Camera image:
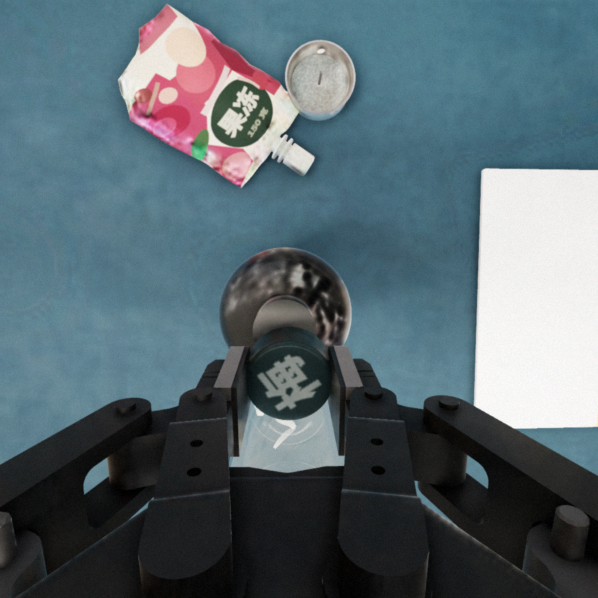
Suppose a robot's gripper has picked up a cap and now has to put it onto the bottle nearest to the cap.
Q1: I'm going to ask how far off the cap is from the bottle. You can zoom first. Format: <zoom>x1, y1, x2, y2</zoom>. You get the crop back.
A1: <zoom>160, 280, 390, 510</zoom>
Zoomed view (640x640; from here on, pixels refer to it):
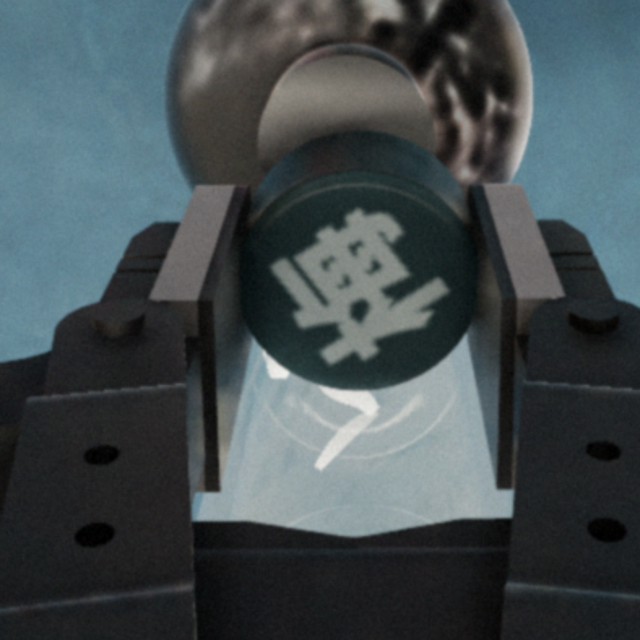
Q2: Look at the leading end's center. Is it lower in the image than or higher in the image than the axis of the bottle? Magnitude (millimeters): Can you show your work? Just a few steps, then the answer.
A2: Leading end at (359, 234), bottle at (346, 143)
Gap along the axis ≈ 4.3 mm
Pushed straight on, it lands at (359, 226)
Its miss has a component of 83.3 px down in the image
Scale that way ≈ 7.26 px/mm
Offset = 83.3 / 7.26 = 11.5 mm
Answer: lower, 11.5 mm
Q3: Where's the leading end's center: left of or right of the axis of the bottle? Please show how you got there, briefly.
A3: Leading end at (359, 234), bottle at (346, 143)
Gap along the axis ≈ 4.3 mm
Pushed straight on, it lands at (359, 226)
Its miss has a component of 12.5 px right
Scale that way ≈ 7.38 px/mm
Offset = 12.5 / 7.38 = 1.7 mm
Answer: right
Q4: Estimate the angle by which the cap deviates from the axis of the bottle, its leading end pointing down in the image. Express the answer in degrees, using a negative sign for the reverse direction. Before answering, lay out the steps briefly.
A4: Leading end at (359, 234)
10 mm back along its center line: (359, 269)
If it were straight, that would be at (360, 254)
The difference has a component of 15.6 px down in the image
At about 7.86 px/mm, that's 15.6 / 7.86 = 2.0 mm
Its back end leans asin(2.0 / 10) = 12° that way, so its leading end points up in the image
Answer: -12
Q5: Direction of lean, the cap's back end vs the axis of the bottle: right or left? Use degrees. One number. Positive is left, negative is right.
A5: 1
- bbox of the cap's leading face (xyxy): [247, 129, 471, 333]
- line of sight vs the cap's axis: 26°
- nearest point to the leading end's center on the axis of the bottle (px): (346, 149)
